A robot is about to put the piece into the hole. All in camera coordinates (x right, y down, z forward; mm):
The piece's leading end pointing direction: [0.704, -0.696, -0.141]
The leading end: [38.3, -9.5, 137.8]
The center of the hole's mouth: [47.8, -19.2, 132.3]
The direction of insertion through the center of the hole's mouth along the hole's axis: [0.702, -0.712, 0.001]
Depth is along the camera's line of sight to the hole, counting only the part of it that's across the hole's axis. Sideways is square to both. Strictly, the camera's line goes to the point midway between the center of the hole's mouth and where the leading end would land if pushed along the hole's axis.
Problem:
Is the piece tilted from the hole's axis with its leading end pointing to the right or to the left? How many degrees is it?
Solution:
2° right
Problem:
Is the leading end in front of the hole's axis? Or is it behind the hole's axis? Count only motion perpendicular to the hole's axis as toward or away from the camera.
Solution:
Behind
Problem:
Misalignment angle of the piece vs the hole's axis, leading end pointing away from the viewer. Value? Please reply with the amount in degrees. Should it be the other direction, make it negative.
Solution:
-8
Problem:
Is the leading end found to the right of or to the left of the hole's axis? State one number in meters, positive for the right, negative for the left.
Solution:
-0.0008
